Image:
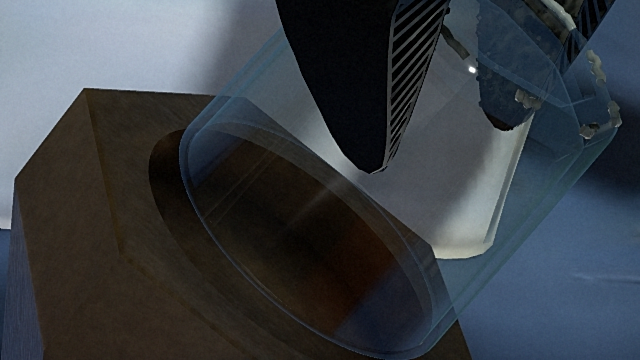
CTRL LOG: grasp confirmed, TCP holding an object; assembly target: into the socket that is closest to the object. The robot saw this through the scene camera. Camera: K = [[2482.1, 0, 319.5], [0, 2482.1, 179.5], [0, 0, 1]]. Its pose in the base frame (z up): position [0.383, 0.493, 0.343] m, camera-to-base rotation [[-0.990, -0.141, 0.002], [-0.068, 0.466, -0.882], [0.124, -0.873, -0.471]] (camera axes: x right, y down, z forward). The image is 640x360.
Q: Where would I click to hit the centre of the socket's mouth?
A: [290, 249]

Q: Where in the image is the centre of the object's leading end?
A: [311, 235]

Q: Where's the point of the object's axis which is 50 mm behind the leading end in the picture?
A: [451, 81]

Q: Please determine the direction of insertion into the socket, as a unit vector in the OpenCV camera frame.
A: [-0.58, 0.70, 0.41]

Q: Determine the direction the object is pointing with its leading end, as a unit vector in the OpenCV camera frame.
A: [-0.60, 0.67, 0.43]

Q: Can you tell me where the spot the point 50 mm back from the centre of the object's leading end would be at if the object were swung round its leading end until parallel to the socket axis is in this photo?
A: [446, 76]

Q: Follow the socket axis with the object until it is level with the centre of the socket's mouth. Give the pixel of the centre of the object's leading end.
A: [289, 261]

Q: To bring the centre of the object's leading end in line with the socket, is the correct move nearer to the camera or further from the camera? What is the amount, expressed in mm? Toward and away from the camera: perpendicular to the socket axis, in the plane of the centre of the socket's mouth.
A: further, 5.0 mm

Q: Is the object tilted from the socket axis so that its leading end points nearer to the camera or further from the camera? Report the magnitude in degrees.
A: further, 0.7 deg

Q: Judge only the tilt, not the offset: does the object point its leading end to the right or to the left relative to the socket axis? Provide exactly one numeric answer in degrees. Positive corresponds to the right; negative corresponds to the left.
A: -1.7

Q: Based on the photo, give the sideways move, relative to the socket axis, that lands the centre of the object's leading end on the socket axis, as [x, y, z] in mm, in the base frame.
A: [0.2, -5.3, 0.1]

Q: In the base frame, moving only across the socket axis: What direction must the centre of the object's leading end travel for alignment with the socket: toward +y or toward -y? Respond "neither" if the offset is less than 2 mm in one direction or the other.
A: -y

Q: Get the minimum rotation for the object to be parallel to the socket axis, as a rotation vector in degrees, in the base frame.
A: [1, 1, 1]

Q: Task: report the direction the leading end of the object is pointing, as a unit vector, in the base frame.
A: [0.50, -0.02, -0.86]
